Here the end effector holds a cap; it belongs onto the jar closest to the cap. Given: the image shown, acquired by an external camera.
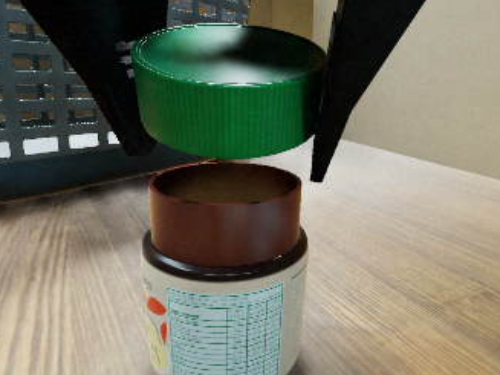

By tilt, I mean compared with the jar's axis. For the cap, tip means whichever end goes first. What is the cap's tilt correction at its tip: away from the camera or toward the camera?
The tip needs 20.8° toward the camera.
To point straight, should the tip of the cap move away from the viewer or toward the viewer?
toward
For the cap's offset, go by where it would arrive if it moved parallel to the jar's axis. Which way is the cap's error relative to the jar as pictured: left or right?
Right
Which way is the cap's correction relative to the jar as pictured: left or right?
Left
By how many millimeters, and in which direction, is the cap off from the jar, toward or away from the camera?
5.0 mm away from the camera
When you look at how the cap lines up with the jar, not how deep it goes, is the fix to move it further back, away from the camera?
No
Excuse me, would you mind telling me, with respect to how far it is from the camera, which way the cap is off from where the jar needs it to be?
Too far from the camera
